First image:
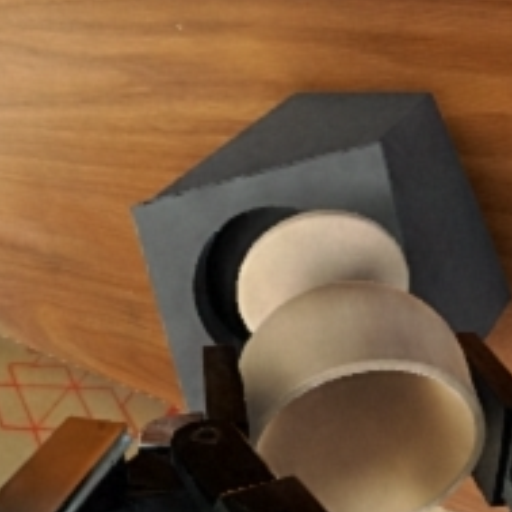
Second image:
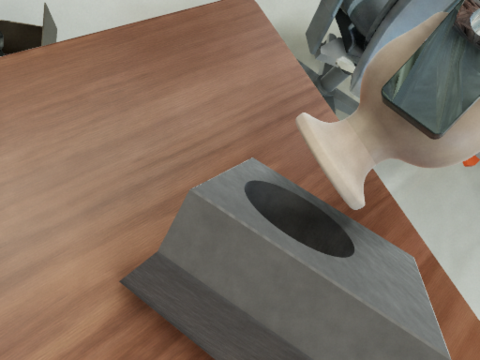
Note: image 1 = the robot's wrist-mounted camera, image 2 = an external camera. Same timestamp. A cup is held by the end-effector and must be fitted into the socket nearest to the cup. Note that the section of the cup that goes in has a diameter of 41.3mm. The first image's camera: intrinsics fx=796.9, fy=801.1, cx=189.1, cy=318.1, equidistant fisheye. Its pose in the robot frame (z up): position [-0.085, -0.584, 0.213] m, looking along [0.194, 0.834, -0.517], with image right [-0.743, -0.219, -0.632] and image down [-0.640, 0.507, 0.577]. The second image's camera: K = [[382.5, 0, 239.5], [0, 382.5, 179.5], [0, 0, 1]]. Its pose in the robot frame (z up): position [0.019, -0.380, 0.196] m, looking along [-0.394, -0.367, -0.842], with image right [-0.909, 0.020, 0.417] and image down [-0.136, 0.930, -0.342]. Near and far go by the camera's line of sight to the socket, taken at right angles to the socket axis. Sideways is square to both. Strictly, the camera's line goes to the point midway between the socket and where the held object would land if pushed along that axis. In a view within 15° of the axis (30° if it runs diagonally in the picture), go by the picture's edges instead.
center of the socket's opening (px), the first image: (276, 290)
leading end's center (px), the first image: (322, 282)
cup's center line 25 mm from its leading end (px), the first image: (339, 347)
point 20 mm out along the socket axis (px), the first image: (269, 305)
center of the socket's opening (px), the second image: (299, 215)
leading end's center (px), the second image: (324, 164)
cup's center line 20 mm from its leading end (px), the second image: (372, 134)
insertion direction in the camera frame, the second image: [-0.47, 0.83, 0.31]
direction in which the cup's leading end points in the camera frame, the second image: [-0.80, 0.53, 0.28]
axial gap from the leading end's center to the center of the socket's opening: 17.9 mm
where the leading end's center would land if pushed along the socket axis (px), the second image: (299, 202)
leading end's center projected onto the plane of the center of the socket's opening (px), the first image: (323, 270)
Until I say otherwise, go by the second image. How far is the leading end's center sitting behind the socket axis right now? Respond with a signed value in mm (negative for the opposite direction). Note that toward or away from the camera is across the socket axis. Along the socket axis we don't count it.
+13.5
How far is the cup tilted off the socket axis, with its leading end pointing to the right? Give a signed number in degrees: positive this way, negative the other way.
-26
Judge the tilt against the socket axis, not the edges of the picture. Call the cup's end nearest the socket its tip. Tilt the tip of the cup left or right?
Right
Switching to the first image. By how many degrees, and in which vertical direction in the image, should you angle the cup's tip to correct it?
23° down
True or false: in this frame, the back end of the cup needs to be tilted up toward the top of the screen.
True
